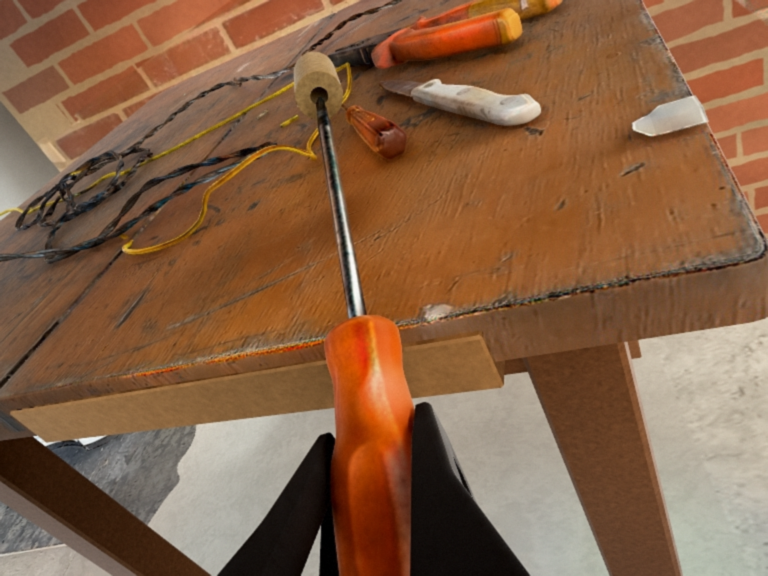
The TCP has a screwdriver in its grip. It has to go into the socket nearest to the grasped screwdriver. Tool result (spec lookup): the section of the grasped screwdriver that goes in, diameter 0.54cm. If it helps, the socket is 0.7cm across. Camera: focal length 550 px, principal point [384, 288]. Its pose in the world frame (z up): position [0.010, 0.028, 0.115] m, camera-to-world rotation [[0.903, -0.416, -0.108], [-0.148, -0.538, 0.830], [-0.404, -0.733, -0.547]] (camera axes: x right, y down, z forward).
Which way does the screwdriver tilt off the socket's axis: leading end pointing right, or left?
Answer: left
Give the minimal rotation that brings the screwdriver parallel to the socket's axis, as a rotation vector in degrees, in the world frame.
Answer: [-21, 0, 7]
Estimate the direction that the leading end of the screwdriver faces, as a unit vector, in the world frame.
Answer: [0.12, 0.92, 0.36]
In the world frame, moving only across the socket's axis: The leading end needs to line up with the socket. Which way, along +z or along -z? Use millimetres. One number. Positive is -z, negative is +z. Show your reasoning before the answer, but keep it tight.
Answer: Move right ≈ -0.2 mm, along [0.91, 0.00, -0.41]
Move down in the image ≈ -0.2 mm, along [-0.41, 0.00, -0.91]
z: -0.2 × -0.41 + -0.2 × -0.91 = 0.3 mm
Answer: -0.3
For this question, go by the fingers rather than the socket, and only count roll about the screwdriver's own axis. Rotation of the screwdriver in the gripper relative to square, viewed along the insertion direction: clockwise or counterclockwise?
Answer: Clockwise
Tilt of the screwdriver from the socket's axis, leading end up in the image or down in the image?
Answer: up
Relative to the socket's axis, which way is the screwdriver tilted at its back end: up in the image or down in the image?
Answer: down
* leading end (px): [319, 97]
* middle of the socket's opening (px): [319, 96]
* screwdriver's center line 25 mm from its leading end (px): [327, 140]
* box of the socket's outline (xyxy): [310, 86, 328, 105]
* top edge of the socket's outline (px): [318, 86]
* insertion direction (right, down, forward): [-0.15, -0.54, 0.83]
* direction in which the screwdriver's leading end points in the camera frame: [-0.17, -0.81, 0.56]
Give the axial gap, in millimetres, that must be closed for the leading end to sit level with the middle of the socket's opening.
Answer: Unclear when looking along the axis: about 0 to 12 mm. A look from the side would settle it.
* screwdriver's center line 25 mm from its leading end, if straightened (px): [323, 115]
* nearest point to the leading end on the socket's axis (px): [319, 97]
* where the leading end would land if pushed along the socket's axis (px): [319, 96]
